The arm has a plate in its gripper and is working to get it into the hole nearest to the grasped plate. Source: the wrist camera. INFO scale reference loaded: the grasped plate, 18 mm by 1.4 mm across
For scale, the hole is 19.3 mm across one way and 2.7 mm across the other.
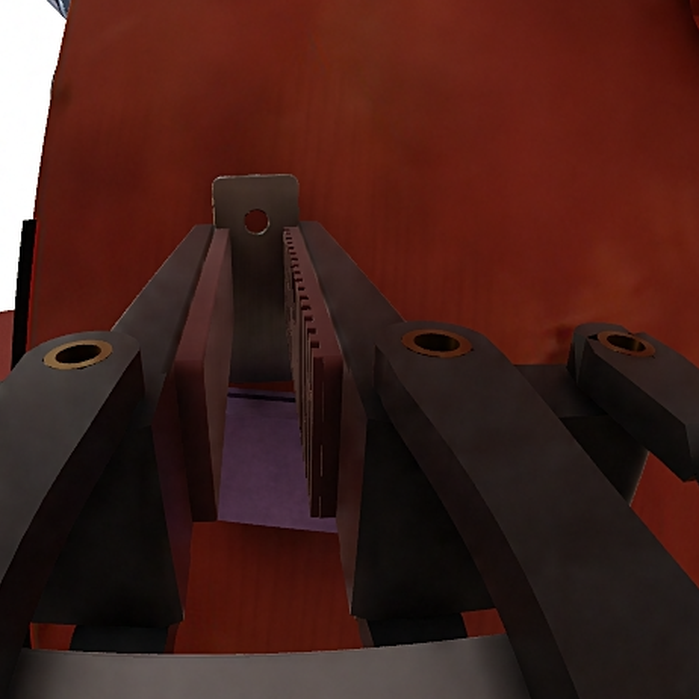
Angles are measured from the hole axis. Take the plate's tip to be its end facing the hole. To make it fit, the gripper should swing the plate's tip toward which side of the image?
Left
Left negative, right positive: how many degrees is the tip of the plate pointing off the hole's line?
2.9°
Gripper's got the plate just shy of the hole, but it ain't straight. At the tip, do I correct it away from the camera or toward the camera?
Toward
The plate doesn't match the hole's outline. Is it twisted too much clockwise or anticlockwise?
anticlockwise
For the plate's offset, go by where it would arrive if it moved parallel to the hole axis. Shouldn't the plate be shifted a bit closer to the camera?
Yes
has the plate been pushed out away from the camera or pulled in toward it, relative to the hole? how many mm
pushed out away from the camera, 5.1 mm
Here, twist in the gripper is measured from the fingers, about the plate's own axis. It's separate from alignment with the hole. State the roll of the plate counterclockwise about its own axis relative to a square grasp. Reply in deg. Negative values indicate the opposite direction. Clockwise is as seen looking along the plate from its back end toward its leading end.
1.7
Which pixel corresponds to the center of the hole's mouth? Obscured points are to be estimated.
[264, 397]
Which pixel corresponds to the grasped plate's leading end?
[262, 381]
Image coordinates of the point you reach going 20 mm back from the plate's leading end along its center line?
[259, 301]
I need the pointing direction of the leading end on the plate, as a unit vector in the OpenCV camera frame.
[0.03, 0.87, 0.49]
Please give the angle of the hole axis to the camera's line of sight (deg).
66.4
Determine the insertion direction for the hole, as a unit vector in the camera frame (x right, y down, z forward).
[-0.02, 0.91, 0.42]
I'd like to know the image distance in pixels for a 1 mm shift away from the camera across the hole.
1.7
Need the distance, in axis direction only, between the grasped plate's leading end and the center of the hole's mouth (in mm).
1.9
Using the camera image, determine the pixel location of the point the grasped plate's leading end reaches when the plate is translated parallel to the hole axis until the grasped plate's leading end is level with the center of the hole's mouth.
[262, 389]
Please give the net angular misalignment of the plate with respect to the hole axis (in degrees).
5.3
